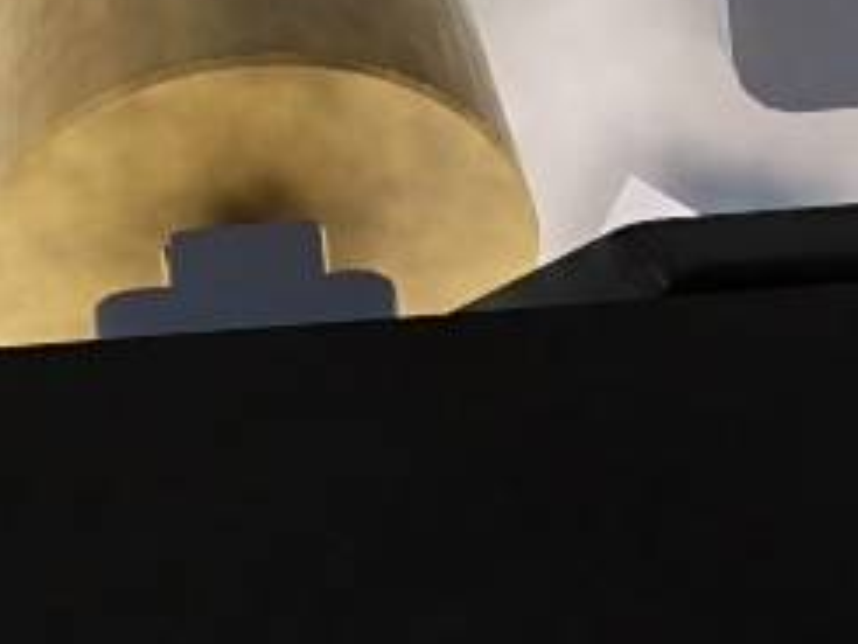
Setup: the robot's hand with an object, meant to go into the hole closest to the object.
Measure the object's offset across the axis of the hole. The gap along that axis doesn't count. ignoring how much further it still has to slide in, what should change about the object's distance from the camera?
make it farther
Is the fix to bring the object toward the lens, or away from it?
Away from the lens, 3.5 mm.
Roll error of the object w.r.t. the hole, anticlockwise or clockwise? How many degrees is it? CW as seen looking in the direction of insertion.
0°
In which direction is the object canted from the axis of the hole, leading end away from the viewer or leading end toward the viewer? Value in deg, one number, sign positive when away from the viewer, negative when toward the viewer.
-9
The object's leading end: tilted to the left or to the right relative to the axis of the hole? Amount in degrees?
5° right
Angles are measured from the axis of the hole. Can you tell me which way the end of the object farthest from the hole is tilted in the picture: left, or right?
Left
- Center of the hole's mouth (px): (249, 291)
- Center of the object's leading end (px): (250, 270)
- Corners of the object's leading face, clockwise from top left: (167, 231), (320, 217), (329, 306), (183, 319)
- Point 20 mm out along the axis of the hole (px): (295, 577)
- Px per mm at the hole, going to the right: 17.0
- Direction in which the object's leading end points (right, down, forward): [-0.05, -0.68, 0.73]
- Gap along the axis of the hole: 0.17 cm
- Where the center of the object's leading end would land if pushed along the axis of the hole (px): (246, 249)
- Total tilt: 10°
